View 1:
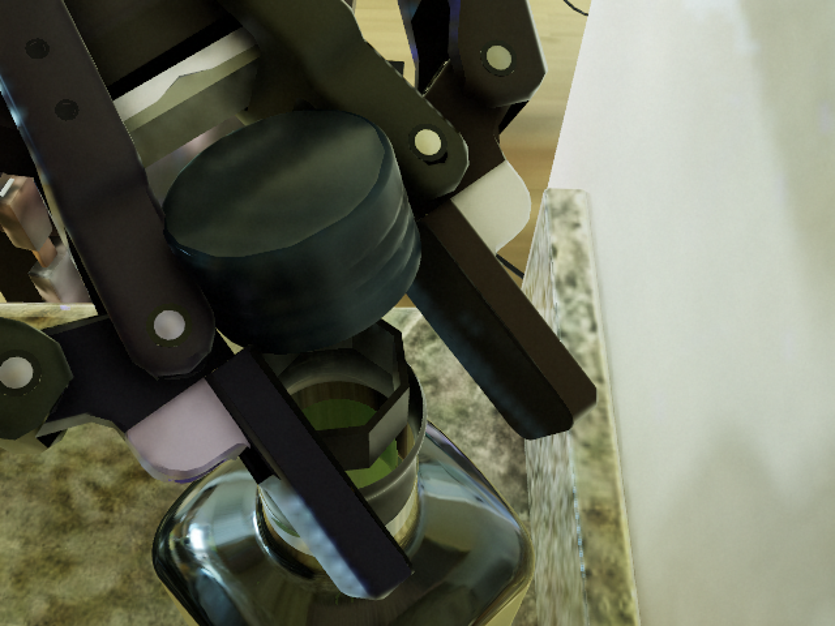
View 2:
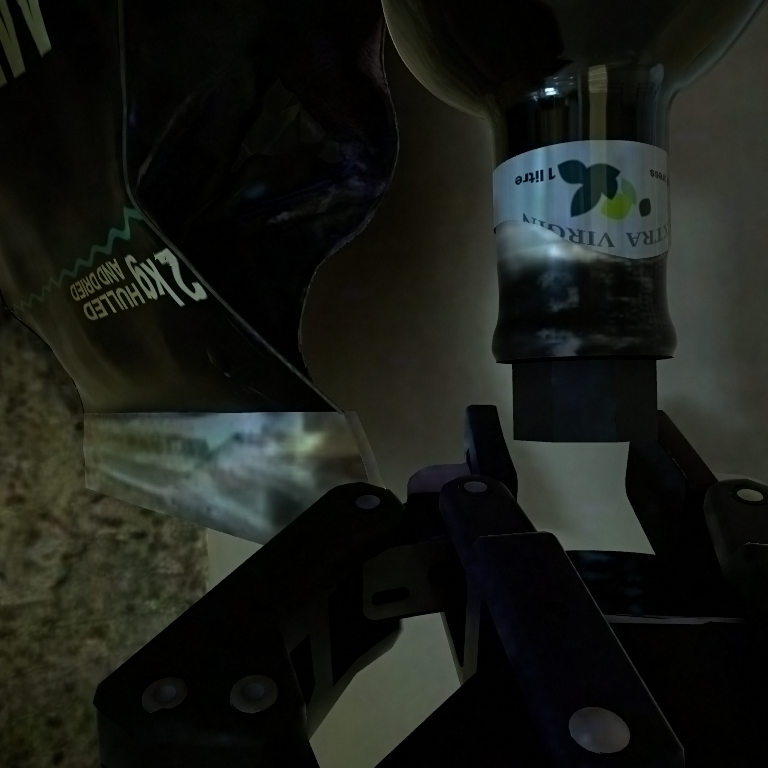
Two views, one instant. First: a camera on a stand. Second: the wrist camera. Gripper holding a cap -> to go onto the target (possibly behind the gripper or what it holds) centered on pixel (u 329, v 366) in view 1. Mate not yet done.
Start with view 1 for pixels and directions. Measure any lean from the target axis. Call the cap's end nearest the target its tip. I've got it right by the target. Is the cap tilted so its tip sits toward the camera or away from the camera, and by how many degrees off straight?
Tip toward the camera, 15°
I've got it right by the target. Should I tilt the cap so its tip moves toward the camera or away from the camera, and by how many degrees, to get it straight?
Tip away from the camera, 15°
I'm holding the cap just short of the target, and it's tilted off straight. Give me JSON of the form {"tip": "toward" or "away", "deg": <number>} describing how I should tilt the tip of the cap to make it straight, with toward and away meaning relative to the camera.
{"tip": "away", "deg": 15}
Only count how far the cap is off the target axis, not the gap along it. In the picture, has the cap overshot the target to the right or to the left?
It has overshot to the left.
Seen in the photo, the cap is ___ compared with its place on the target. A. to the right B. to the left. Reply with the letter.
B
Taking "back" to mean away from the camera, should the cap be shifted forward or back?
forward
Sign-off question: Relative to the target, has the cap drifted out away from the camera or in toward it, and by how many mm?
Out away from the camera, 3.4 mm
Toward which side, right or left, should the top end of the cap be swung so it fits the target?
right
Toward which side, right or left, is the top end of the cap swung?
left
